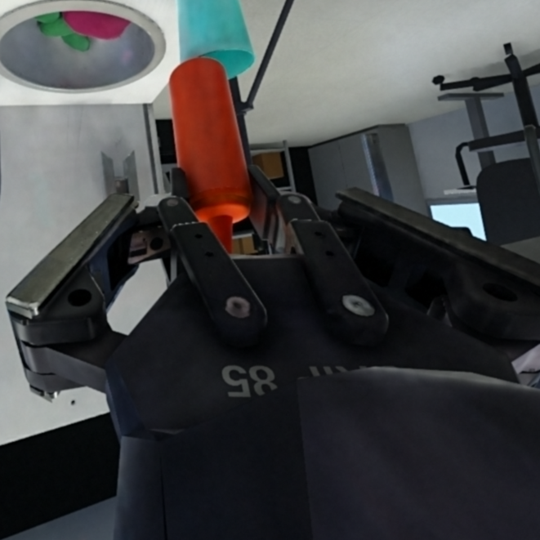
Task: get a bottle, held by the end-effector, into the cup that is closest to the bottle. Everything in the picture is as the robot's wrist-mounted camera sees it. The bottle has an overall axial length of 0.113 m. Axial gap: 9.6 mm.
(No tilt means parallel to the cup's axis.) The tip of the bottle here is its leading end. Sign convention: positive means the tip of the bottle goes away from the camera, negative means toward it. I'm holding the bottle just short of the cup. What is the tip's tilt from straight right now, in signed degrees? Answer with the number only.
23
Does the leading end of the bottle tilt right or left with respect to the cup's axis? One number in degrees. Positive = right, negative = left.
-1
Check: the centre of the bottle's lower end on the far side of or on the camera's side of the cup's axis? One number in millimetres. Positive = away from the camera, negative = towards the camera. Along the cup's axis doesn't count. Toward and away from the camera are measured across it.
-13.1
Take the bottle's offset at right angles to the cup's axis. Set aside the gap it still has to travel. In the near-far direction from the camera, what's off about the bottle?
It's too near the camera.
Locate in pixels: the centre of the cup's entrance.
[217, 68]
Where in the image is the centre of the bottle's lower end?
[197, 79]
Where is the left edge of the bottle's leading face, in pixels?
[169, 85]
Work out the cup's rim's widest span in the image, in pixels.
73 px
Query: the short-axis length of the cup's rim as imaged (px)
29 px
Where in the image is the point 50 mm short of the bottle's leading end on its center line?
[207, 145]
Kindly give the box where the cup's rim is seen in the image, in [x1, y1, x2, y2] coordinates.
[181, 49, 253, 83]
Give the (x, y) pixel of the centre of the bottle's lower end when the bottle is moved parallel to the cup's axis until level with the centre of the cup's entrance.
[194, 64]
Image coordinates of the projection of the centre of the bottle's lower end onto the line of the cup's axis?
[219, 82]
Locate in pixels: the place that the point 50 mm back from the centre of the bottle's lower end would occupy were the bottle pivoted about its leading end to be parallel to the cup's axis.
[208, 157]
